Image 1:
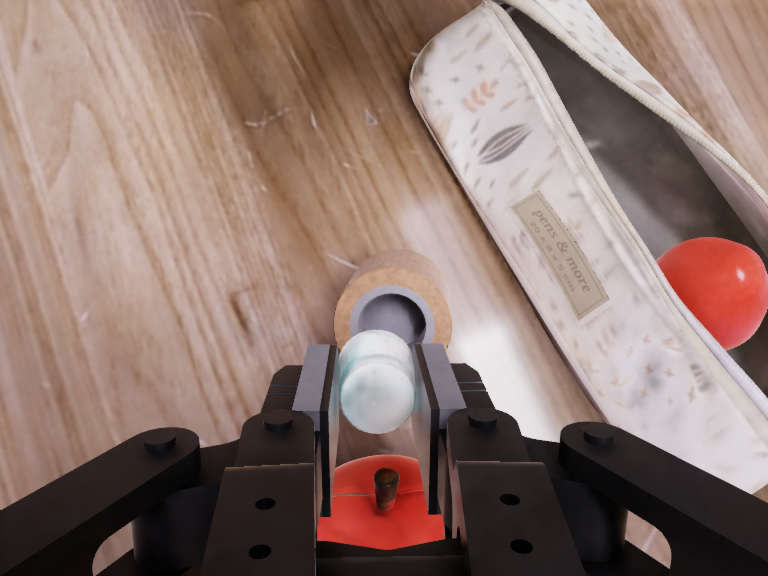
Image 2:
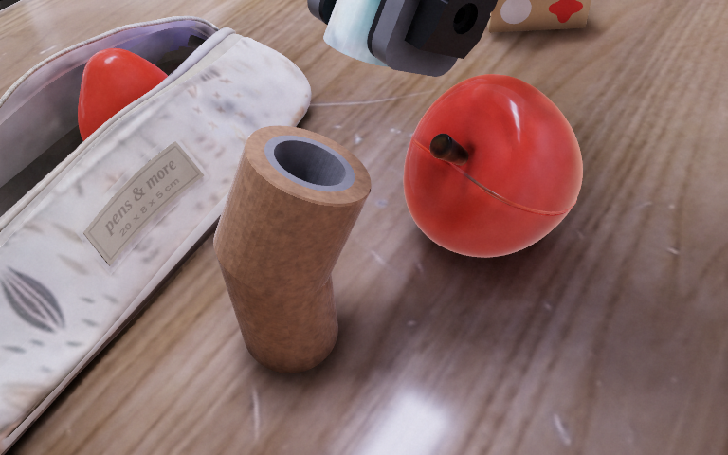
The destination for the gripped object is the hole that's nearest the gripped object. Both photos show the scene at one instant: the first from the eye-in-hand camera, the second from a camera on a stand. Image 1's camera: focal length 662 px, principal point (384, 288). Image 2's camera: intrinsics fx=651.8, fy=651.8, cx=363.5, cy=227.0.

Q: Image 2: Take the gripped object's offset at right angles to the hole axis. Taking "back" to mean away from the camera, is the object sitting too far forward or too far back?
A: too far forward
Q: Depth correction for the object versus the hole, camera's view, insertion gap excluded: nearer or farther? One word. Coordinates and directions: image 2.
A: farther
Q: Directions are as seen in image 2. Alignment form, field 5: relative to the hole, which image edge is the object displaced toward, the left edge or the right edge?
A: Right edge
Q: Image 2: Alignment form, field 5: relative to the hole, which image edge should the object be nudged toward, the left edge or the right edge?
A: Left edge
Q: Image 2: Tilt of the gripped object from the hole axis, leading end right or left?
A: Right
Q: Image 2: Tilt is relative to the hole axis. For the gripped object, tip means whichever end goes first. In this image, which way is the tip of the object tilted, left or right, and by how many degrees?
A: Right, 4 degrees
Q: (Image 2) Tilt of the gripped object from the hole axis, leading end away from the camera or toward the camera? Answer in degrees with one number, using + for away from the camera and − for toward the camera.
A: -5
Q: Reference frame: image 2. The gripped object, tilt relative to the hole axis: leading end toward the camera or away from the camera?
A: Toward
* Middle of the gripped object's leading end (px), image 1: (375, 366)
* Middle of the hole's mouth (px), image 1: (391, 326)
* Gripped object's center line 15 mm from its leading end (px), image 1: (377, 390)
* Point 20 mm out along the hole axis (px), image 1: (386, 348)
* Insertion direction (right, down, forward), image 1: [0.08, -0.23, 0.97]
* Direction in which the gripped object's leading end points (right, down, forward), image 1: [-0.03, -0.24, 0.97]
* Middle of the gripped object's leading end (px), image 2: (361, 50)
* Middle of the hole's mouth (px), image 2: (310, 162)
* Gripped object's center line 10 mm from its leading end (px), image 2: (375, 7)
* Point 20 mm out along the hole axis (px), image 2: (337, 95)
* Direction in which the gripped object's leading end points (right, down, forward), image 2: [-0.32, 0.83, 0.46]
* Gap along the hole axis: 32.9 mm
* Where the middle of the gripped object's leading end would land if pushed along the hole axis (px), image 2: (314, 165)
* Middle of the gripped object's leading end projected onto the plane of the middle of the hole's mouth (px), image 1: (386, 327)
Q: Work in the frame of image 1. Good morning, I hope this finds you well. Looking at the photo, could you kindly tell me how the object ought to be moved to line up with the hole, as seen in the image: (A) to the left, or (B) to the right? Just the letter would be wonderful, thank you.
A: B
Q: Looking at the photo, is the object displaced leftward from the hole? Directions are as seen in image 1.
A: Yes
